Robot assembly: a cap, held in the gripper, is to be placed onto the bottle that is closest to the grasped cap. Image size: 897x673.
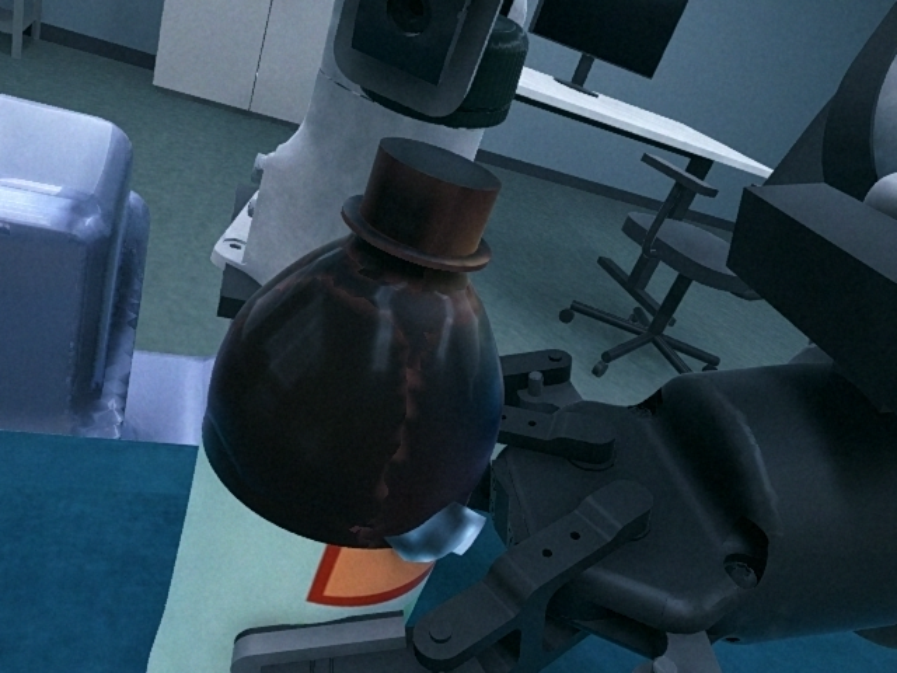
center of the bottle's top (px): (441, 162)
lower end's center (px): (433, 99)
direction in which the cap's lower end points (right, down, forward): [-0.22, 0.79, 0.58]
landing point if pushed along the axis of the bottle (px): (416, 151)
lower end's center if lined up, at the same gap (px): (460, 110)
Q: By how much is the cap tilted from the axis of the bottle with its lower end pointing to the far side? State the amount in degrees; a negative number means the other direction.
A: 8
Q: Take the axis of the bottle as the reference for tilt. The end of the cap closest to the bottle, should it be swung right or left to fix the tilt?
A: It should be swung left.
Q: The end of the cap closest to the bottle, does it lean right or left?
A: It leans right.
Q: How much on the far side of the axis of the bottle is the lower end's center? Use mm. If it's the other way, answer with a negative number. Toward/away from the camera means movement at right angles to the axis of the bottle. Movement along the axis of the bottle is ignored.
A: 2
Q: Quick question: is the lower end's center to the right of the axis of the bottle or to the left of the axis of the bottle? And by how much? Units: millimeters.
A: left, 5 mm
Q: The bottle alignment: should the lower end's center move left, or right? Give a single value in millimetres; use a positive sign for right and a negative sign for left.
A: 5
